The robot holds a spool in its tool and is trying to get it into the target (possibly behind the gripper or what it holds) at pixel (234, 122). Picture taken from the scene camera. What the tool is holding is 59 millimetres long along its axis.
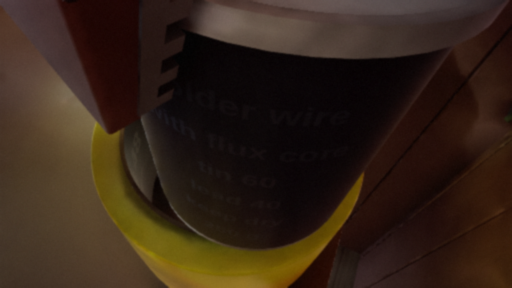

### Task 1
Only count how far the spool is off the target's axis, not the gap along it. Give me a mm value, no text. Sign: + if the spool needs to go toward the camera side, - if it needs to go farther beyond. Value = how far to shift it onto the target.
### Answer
-23.4
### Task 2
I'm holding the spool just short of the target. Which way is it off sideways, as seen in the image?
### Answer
Right.
